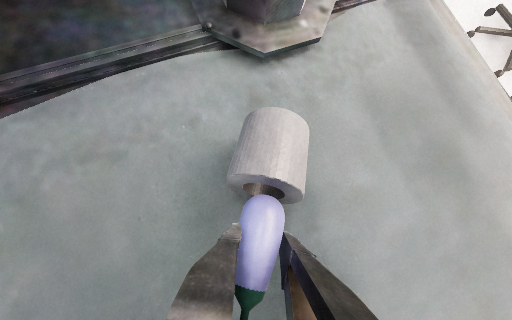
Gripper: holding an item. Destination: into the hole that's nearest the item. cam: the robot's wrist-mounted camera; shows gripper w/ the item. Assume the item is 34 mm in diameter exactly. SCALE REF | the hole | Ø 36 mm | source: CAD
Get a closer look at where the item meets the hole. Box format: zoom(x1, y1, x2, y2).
zoom(150, 120, 350, 320)
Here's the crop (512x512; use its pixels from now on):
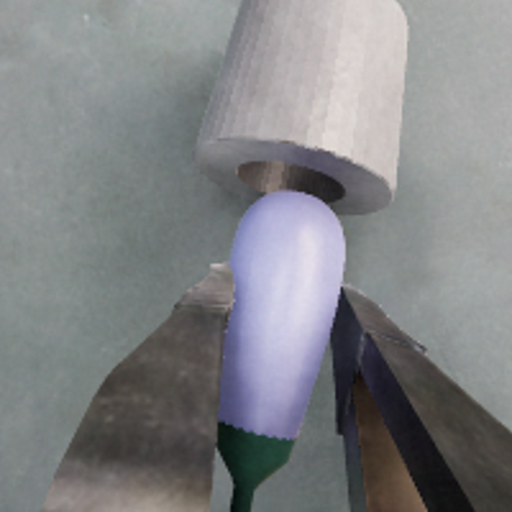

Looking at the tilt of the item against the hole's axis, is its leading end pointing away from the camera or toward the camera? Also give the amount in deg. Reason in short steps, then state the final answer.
If it were straight, the item would be seen about 73° from end-on
It's seen about 73° from end-on
Its tail end leans 73 - 73 = 0°
So: 0 degrees

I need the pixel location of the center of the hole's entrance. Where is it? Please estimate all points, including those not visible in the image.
[289, 183]

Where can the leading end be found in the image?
[298, 194]

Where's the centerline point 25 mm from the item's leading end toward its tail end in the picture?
[284, 275]

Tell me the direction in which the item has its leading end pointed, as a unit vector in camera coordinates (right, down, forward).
[0.20, -0.86, 0.47]

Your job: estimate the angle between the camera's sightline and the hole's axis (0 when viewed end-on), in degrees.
72 degrees

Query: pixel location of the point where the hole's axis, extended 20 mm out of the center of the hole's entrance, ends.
[277, 246]

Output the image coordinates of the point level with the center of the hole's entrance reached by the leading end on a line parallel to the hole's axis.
[299, 188]

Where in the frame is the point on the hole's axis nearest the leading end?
[288, 190]
